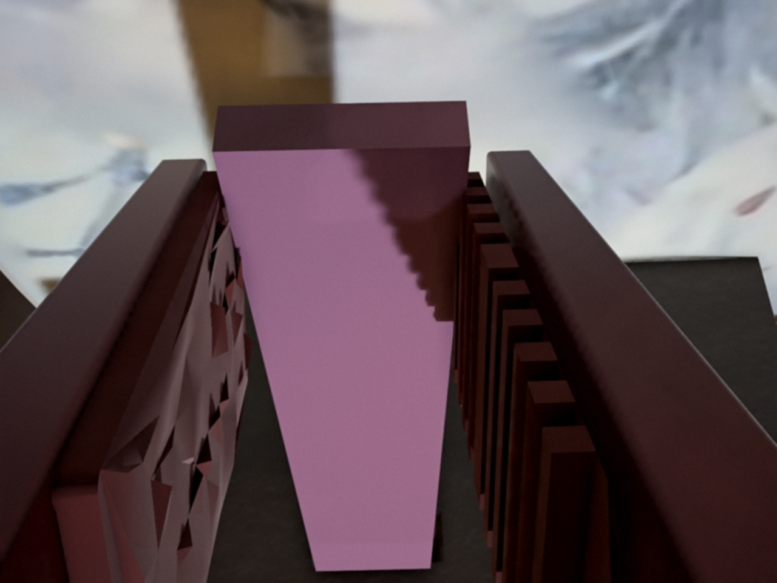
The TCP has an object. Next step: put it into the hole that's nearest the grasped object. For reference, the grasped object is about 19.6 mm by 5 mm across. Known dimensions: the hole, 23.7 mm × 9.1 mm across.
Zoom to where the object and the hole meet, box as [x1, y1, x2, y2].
[230, 333, 480, 583]
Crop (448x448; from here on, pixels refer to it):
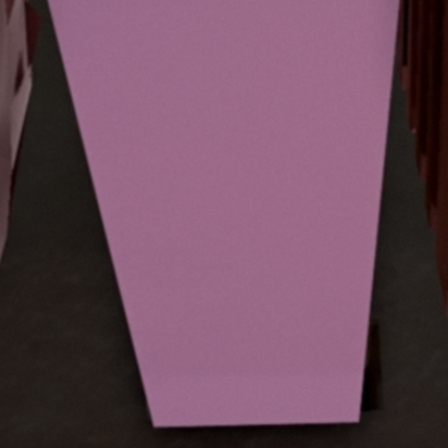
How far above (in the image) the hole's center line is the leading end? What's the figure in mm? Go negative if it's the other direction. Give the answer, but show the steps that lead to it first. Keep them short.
Leading end at [256, 398], hole at [264, 368]
Gap along the axis ≈ 5.4 mm
Pushed straight in, it lands at [256, 408]
Its miss has a component of 40.6 px down in the image
Scale that way ≈ 10.19 px/mm
Offset = 40.6 / 10.19 = 4.0 mm
Final answer: -4.0
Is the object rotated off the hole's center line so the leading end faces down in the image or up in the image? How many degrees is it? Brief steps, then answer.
Leading end at [256, 398]
50 mm back along its center line: [239, 167]
If it were straight, that would be at [246, 254]
The difference has a component of 88.9 px up in the image
At about 13.98 px/mm, that's 88.9 / 13.98 = 6.4 mm
Its rear end leans asin(6.4 / 50) = 7° that way, so its leading end points down in the image
Final answer: Down, 7°
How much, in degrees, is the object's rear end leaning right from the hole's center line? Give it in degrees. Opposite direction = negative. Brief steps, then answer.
Leading end at [256, 398]
50 mm back along its center line: [239, 167]
If it were straight, that would be at [246, 254]
The difference has a component of 8.0 px left
At about 14.41 px/mm, that's 8.0 / 14.41 = 0.6 mm
Its rear end leans asin(0.6 / 50) = 1° that way, so its leading end points right
Final answer: -1
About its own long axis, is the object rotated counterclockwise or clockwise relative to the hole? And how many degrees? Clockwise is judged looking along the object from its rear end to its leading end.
Clockwise, 1°
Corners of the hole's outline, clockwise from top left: [147, 327], [378, 318], [384, 409], [146, 419]
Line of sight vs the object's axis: 18°
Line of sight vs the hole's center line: 12°
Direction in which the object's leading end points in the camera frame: [0.01, 0.57, 0.82]
